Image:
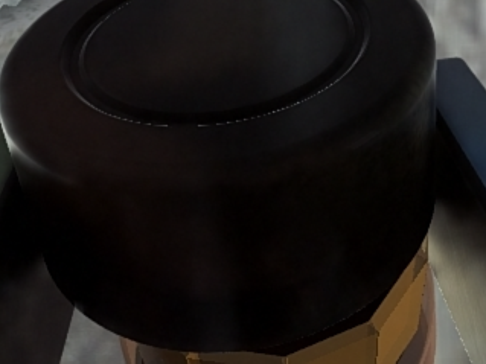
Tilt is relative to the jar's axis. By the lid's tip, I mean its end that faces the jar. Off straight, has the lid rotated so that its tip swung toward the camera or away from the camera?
Toward the camera
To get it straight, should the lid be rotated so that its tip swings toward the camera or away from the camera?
Away from the camera
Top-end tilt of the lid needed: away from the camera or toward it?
The top end needs tilting 12° toward the camera.
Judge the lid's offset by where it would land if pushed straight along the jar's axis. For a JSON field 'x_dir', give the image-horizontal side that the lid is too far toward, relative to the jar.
left
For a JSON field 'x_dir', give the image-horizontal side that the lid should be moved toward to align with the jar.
right
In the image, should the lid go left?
No
